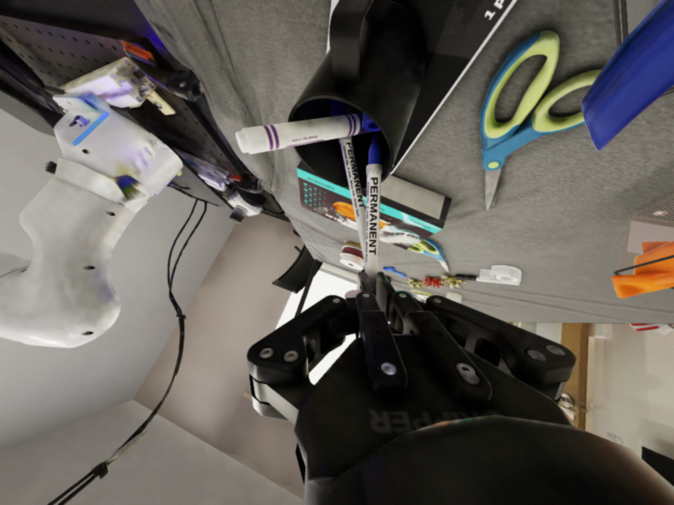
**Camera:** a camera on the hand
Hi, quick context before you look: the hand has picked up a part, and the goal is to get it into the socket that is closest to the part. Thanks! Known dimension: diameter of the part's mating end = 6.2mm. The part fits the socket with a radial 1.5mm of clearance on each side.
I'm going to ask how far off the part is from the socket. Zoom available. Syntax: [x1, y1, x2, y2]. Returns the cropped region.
[330, 90, 430, 190]
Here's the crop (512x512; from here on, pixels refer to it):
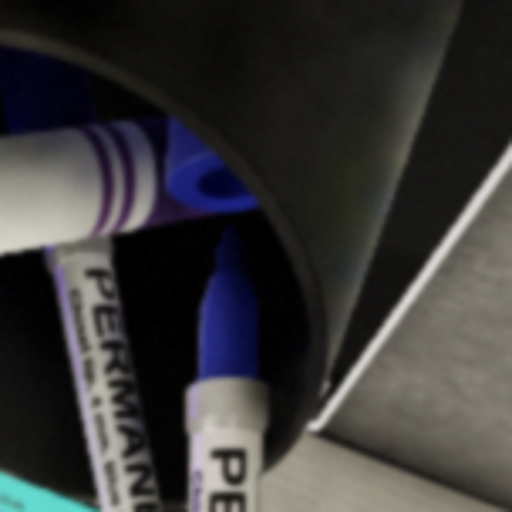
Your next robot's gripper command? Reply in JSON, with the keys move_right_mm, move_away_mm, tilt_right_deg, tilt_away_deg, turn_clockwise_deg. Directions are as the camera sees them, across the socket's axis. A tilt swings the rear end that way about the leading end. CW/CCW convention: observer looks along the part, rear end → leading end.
{"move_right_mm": -0.3, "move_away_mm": 3.2, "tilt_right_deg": 0, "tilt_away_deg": 1, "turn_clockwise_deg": 0}
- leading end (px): (231, 228)
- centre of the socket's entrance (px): (230, 183)
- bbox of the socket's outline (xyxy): [198, 167, 263, 198]
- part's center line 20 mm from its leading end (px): (227, 369)
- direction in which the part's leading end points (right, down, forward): [0.01, -1.00, -0.10]
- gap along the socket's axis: 0.008 m
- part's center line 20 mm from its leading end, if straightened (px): (226, 370)
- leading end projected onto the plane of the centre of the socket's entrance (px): (232, 172)
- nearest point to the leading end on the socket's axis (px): (228, 238)
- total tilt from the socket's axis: 1°
